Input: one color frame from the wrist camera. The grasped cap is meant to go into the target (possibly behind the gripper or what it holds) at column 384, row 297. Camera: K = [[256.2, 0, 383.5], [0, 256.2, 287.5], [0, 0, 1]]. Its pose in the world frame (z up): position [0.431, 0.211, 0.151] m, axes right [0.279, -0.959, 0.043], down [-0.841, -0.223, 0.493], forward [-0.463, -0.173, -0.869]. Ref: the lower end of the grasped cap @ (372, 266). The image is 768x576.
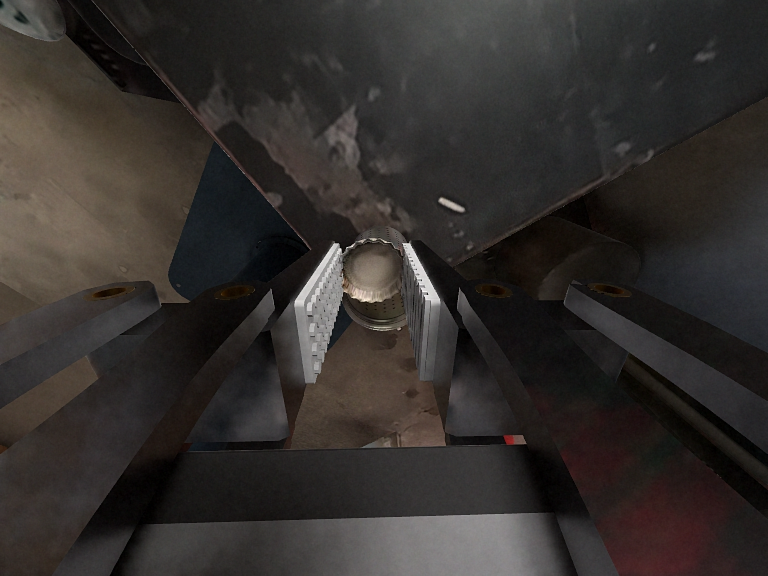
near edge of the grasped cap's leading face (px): (370, 237)
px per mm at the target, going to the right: 2.2
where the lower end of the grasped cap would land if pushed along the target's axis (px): (372, 264)
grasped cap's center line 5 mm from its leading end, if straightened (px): (372, 271)
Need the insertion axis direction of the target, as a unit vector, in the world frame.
[0.00, 0.00, -1.00]
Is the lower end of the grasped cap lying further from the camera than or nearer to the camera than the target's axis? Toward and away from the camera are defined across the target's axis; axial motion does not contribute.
nearer
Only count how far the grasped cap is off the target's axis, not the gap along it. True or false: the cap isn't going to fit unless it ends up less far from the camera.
False
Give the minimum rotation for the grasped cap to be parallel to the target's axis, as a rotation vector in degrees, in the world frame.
[-1, 5, 0]
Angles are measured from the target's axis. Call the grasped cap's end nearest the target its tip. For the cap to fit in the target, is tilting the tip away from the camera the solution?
Yes
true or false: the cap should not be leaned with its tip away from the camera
false
